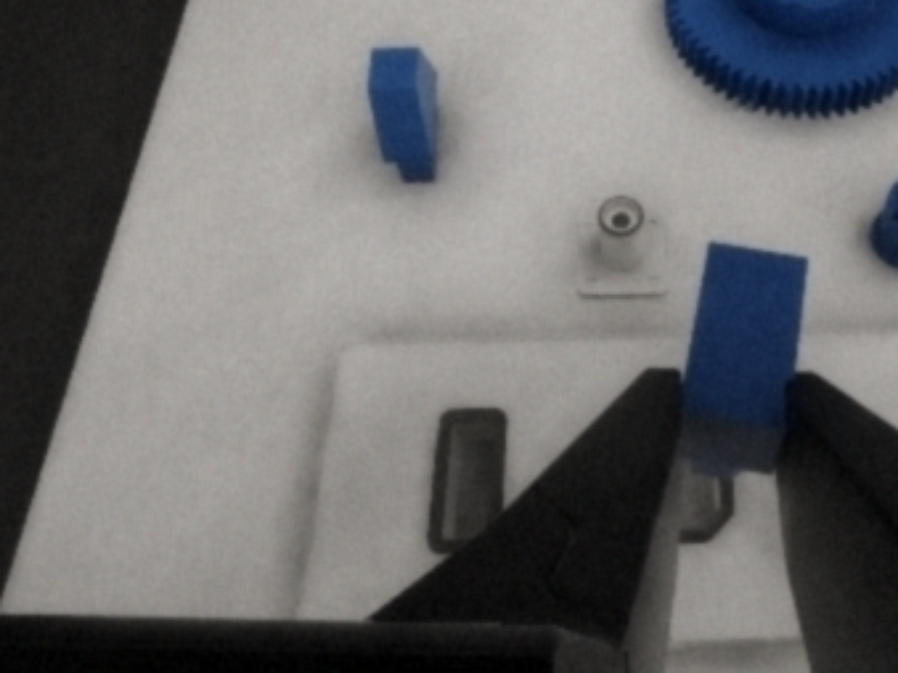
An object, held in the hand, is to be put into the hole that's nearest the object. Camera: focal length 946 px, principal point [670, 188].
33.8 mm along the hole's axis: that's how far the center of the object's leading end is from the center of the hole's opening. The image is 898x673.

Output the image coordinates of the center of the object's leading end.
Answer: [730, 413]

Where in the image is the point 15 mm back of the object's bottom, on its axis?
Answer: [738, 372]

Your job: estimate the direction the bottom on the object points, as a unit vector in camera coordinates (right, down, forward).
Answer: [-0.01, 0.54, 0.84]

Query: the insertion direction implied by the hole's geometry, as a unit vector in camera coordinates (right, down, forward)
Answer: [-0.02, 0.52, 0.85]

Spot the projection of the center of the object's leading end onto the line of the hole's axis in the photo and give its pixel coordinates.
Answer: [699, 404]

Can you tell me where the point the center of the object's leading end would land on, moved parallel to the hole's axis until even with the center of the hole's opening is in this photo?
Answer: [714, 478]

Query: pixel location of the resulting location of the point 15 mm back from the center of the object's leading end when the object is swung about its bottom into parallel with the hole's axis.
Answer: [740, 374]

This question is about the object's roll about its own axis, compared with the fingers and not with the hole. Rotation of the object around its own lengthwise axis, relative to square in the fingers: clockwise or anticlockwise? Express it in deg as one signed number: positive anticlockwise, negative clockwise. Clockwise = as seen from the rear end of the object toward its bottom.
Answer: -10

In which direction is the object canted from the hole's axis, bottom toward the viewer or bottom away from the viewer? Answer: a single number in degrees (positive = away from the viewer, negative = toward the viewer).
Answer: -1

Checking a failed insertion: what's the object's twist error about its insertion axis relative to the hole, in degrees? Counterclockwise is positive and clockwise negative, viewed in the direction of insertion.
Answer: -14°

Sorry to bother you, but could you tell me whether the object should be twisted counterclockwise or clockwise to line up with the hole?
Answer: Counterclockwise

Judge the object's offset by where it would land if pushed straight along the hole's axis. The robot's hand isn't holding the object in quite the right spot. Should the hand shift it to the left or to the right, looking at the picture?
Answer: It should shift it to the left.

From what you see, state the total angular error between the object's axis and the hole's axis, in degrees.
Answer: 1°
